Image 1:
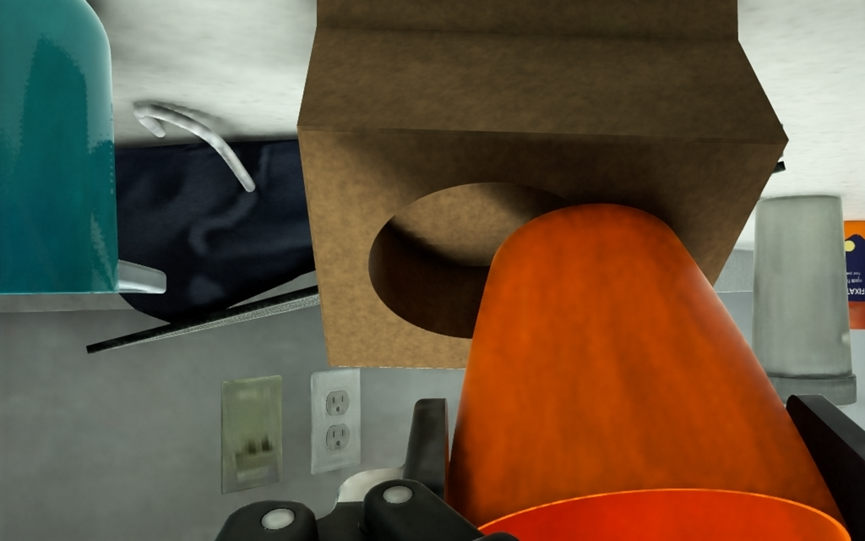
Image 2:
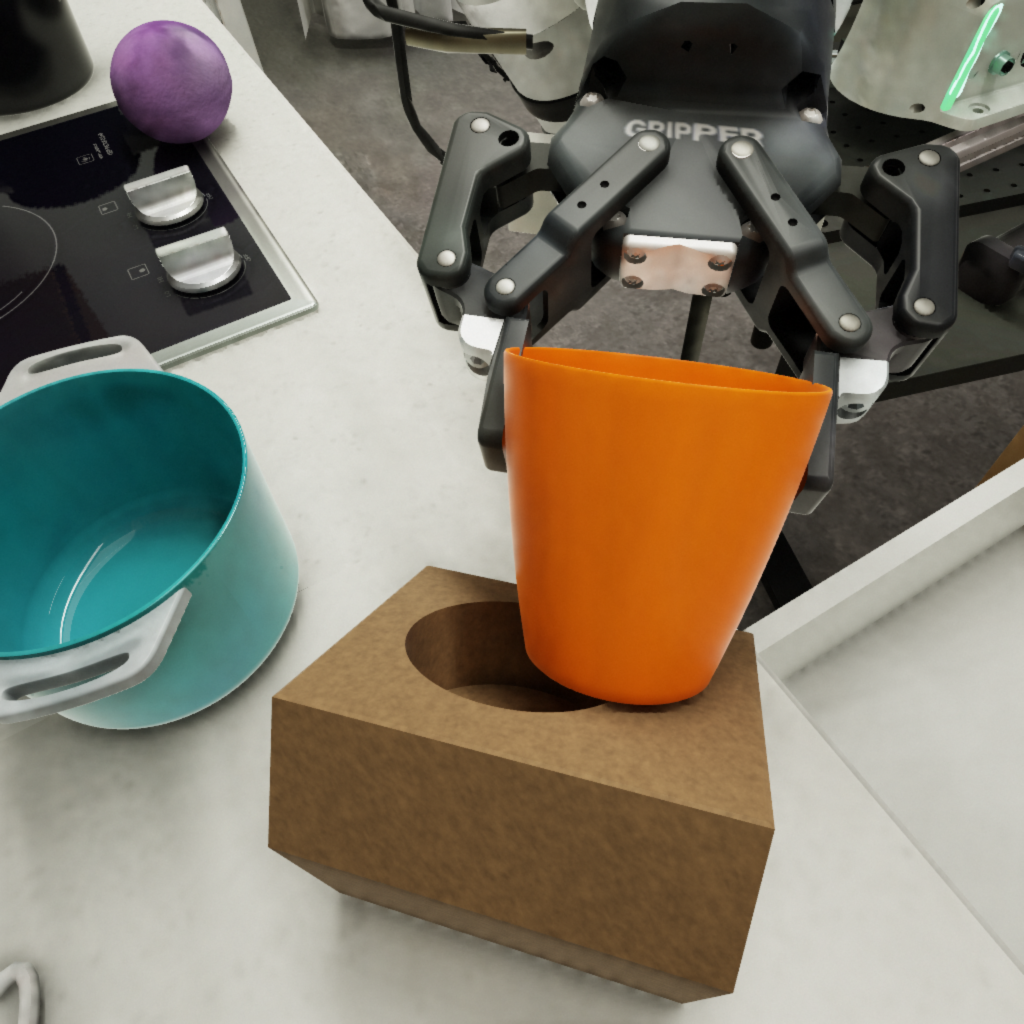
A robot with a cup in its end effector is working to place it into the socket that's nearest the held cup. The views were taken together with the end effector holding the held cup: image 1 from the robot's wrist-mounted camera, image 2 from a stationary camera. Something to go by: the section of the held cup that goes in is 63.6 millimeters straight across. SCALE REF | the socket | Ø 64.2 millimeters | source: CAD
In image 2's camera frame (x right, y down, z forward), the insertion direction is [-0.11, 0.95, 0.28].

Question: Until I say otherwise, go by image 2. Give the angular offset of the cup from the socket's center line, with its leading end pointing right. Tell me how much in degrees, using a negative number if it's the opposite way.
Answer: 1
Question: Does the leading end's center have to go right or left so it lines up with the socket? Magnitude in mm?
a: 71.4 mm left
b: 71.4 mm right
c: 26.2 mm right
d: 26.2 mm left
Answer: d
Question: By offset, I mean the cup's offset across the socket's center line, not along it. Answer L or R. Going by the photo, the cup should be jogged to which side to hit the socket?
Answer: L
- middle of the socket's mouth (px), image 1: (486, 270)
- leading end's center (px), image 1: (584, 269)
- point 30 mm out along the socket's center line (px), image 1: (491, 362)
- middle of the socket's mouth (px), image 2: (521, 648)
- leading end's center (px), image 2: (616, 657)
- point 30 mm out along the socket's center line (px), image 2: (534, 547)
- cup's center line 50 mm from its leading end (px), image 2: (644, 481)
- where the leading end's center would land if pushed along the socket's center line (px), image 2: (615, 664)
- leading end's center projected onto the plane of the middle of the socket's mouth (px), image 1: (583, 263)
